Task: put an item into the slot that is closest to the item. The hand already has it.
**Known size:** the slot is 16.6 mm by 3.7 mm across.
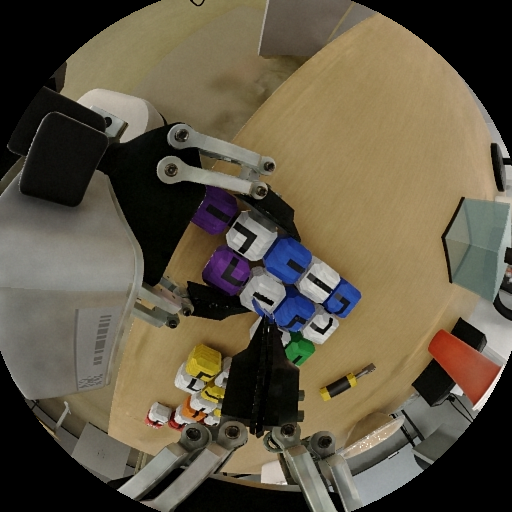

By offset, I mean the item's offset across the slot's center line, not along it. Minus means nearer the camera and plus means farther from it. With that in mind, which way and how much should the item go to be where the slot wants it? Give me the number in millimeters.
-2.6 mm
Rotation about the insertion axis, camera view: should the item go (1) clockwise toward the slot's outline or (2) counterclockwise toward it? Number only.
2
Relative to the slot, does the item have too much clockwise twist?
Yes.
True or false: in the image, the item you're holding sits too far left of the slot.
True
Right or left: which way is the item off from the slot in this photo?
It's off to the left.
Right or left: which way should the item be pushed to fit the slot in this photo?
It should be pushed to the right.
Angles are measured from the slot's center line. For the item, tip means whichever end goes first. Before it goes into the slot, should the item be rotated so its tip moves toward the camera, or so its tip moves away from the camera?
It should be rotated so its tip moves toward the camera.
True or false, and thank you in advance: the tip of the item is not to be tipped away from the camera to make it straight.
True
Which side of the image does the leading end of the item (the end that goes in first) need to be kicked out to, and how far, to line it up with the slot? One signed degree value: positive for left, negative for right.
-6°
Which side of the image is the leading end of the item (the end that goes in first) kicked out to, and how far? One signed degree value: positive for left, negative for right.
6°
